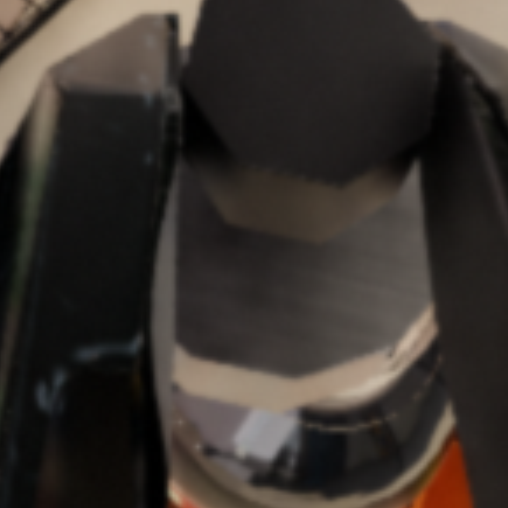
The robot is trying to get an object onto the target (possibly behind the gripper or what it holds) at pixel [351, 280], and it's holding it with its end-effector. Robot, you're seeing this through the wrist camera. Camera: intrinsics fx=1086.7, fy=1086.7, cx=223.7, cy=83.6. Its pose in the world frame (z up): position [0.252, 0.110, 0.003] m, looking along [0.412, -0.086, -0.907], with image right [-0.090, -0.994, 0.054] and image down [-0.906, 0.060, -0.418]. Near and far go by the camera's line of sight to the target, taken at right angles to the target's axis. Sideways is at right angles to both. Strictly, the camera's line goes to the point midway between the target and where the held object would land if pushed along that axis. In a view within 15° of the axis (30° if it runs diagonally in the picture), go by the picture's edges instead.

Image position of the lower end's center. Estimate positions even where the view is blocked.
(265, 242)
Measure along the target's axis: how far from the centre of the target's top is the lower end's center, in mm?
11.6 mm
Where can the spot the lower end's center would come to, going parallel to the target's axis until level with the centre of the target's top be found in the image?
(257, 268)
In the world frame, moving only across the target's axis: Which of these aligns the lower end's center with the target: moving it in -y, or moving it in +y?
-y
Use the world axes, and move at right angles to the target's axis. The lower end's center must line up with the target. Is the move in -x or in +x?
-x
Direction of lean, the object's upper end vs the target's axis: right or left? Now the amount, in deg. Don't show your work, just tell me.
Left, 1 degree
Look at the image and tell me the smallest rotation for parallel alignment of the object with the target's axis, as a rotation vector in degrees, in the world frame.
[0, -2, 0]
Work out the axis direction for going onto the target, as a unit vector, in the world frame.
[0.00, 0.00, -1.00]
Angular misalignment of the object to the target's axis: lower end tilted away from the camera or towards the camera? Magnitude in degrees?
Towards, 1 degree
